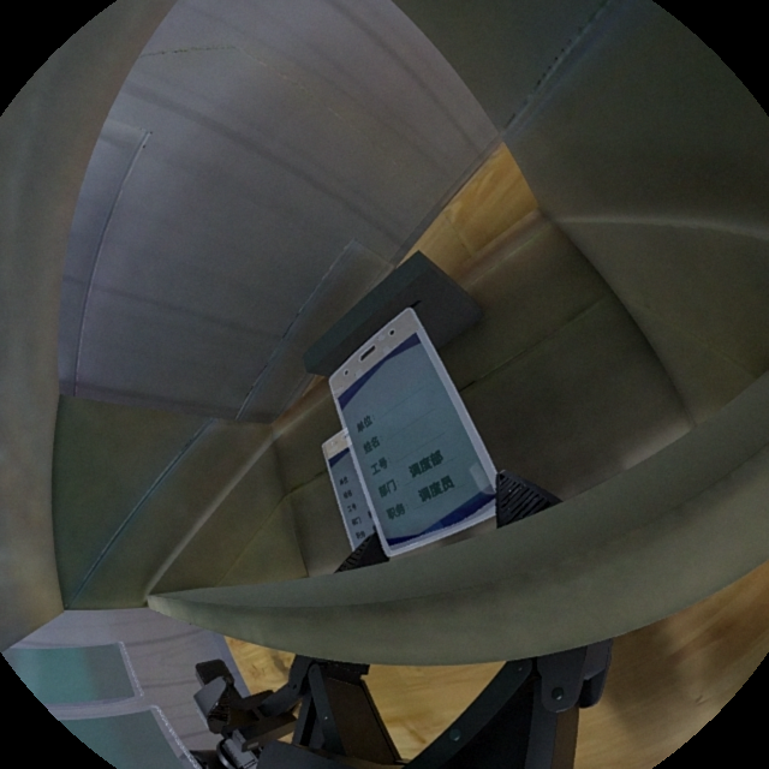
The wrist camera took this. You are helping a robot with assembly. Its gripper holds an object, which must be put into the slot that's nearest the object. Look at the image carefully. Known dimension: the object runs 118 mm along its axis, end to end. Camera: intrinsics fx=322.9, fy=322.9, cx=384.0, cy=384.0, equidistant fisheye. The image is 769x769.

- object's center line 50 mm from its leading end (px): [393, 415]
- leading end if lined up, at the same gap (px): [380, 347]
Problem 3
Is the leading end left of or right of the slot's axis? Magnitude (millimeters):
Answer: left, 8.3 mm
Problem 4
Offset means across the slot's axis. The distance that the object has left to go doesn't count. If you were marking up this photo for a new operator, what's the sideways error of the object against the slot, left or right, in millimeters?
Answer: Left, 8.3 mm
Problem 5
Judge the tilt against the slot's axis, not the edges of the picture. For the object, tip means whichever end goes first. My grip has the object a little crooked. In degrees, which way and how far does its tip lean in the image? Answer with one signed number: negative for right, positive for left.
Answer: 2°
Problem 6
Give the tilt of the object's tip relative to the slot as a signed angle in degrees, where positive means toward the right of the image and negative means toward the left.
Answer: -2°
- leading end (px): [365, 344]
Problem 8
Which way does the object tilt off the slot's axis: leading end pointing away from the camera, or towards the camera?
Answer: away
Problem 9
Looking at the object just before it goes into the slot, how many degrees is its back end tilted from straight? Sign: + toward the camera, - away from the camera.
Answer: +3°
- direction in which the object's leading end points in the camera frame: [-0.33, -0.81, 0.48]
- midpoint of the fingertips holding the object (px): [438, 495]
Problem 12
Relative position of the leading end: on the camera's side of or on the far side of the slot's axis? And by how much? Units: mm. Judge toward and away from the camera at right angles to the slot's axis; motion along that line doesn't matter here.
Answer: camera's side, 9.3 mm
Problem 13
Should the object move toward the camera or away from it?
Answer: away
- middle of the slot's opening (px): [375, 335]
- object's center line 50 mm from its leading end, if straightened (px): [391, 418]
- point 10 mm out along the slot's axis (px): [380, 347]
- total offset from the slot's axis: 12.5 mm
